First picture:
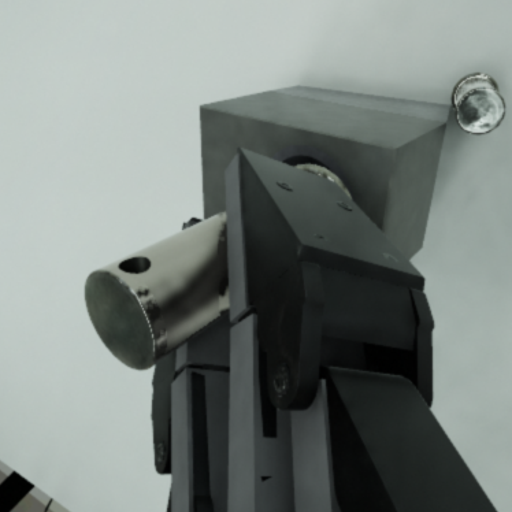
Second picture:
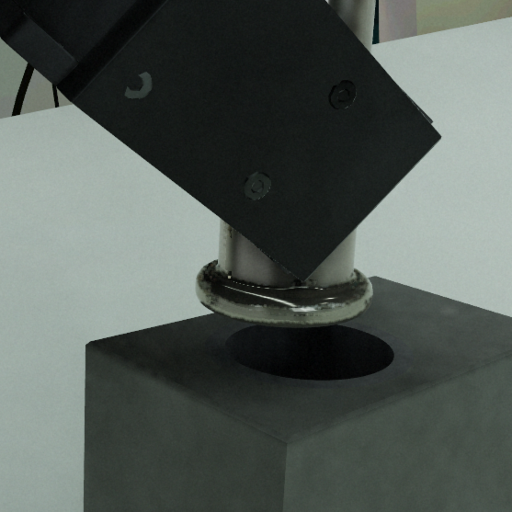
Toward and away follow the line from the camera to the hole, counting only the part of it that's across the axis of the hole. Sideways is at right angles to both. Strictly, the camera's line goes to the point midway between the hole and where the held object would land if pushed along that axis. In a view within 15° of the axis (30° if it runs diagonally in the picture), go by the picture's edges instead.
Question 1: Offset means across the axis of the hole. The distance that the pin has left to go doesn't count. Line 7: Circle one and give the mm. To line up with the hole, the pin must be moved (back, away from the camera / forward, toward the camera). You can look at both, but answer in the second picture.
Back, away from the camera, 9 mm
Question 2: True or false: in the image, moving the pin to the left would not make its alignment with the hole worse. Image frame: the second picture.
False
